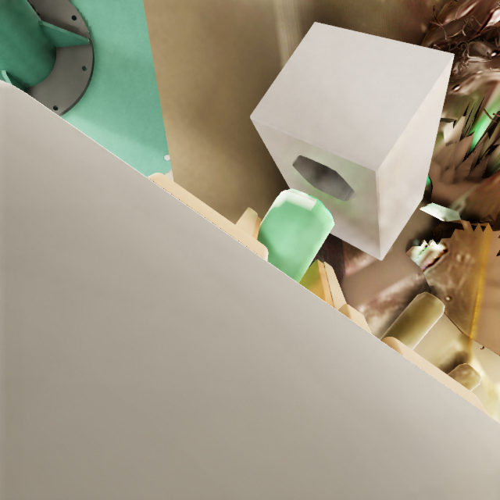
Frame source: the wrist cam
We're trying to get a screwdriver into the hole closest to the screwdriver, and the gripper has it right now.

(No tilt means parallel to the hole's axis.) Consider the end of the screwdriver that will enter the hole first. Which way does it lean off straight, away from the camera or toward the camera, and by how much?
Away from the camera, 11°
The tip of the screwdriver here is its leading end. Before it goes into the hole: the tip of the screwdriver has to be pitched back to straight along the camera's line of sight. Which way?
Toward the lens
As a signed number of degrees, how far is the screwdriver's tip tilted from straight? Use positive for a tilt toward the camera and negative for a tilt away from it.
-11°
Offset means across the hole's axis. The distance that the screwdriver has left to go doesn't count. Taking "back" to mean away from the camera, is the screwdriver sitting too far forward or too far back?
too far back
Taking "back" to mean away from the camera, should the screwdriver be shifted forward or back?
forward
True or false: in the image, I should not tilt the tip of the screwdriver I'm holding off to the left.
True
